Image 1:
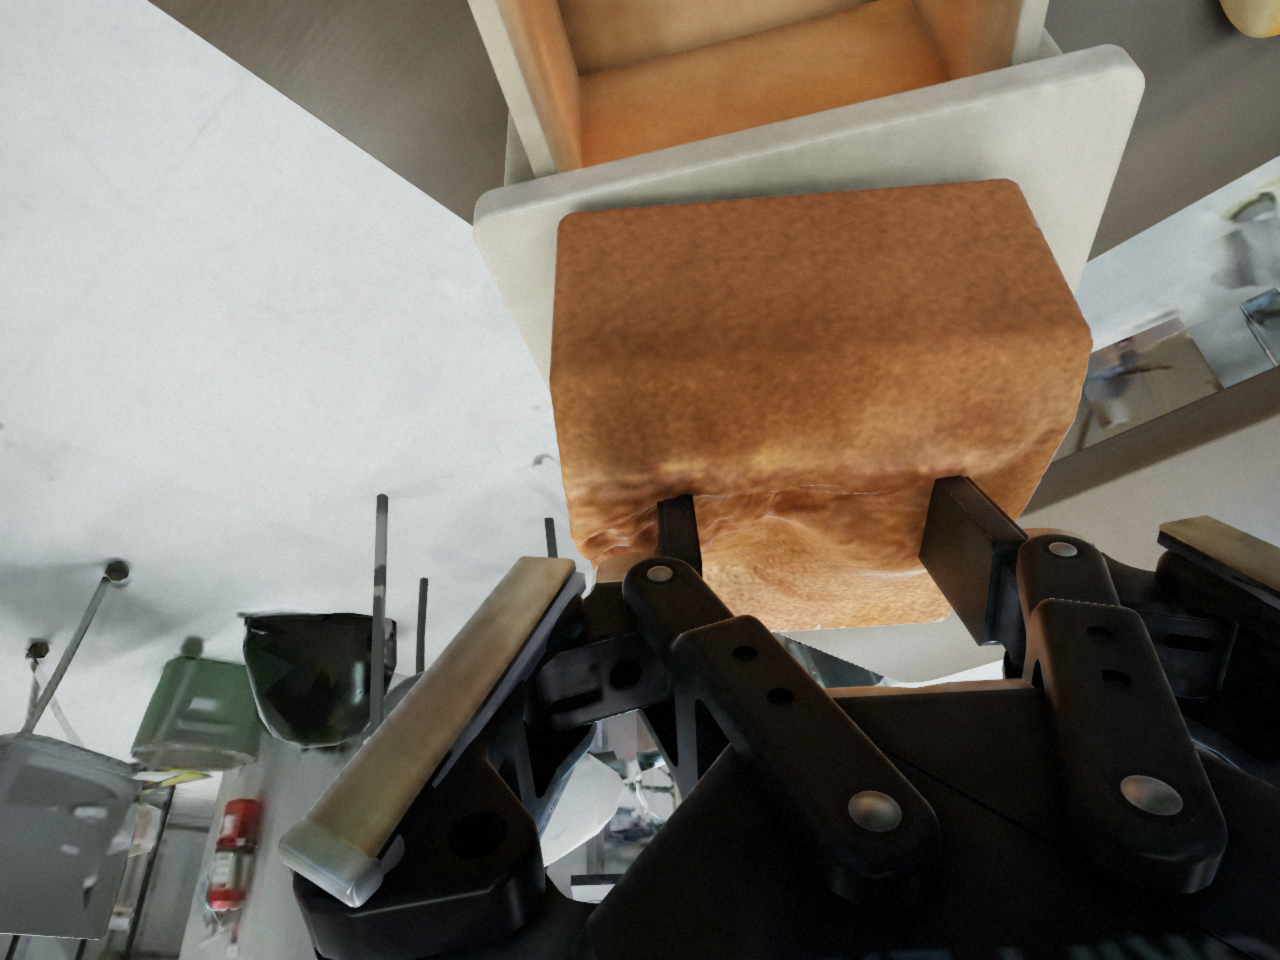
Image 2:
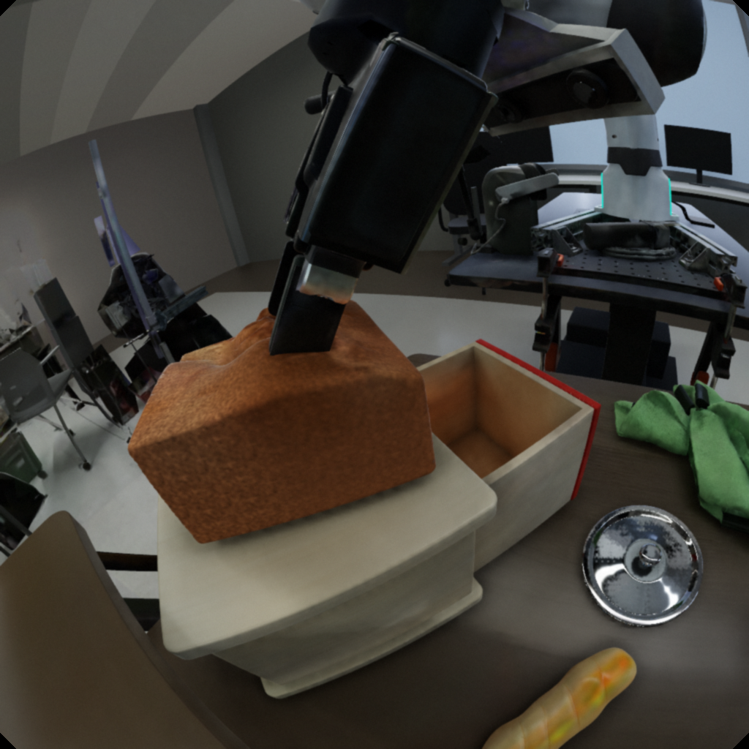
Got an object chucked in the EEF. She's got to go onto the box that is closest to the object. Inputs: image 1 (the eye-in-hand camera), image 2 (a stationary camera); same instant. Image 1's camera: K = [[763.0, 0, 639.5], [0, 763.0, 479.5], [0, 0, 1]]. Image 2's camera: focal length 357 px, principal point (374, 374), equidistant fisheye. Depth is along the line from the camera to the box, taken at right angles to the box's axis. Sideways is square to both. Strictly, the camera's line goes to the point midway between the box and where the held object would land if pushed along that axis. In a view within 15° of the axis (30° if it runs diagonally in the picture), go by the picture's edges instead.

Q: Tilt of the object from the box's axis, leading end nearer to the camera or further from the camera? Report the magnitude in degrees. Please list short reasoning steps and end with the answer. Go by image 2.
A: If it were straight, the object would be seen about 52° from end-on
It's seen about 53° from end-on
Its back end leans 53 - 52 = 1° further from the camera, so its leading end points nearer to the camera
Answer: 1° nearer
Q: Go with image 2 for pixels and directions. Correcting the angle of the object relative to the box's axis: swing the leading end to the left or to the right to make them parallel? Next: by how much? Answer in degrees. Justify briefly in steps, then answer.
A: Leading end at (300, 444)
50 mm back along its center line: (267, 361)
If it were straight, that would be at (266, 362)
The difference has a component of 1.5 px to the right
At about 2.21 px/mm, that's 1.5 / 2.21 = 0.7 mm
Its back end leans asin(0.7 / 50) = 1° that way, so its leading end points to the left
Answer: 1° right
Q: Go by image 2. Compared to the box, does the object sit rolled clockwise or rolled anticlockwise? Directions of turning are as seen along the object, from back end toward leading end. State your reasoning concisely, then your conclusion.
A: Across its leading end, its midline runs from (208, 472) to (397, 412)
Matched to the box, that would run from (208, 483) to (391, 404)
So it's rolled about 9° clockwise
Answer: clockwise
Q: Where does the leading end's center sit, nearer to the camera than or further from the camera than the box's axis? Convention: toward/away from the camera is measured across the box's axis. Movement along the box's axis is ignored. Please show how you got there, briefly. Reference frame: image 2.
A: Image 2: leading end at (300, 444), box at (282, 473)
Image 1: leading end at (765, 359), box at (802, 375)
Let g be the gap along the axis, d the offset away from image 2's camera, and s the offset to the right in image 2
s ≈ 14.8 mm
In image 2 it looks 8.8 mm out along the axis: 0.75 g + 0.66 d - 0.04 s = 8.8
In image 1 it looks -8.8 mm across the axis (right is positive): -1.0 d + 0.07 s = -8.8
Solving: g = 3.9 mm, d = 9.8 mm
Answer: further
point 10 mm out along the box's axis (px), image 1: (808, 402)
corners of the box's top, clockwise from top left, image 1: (461, 222), (1160, 60), (1017, 472), (619, 536)
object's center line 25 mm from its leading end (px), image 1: (777, 430)
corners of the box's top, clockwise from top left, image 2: (160, 445), (358, 361), (505, 499), (163, 656)
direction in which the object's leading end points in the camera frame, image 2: [0.19, 0.84, 0.50]
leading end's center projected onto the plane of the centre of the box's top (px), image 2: (303, 449)
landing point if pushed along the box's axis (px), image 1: (763, 349)
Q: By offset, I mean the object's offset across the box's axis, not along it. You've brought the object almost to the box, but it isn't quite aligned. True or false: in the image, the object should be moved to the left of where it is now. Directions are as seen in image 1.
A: False
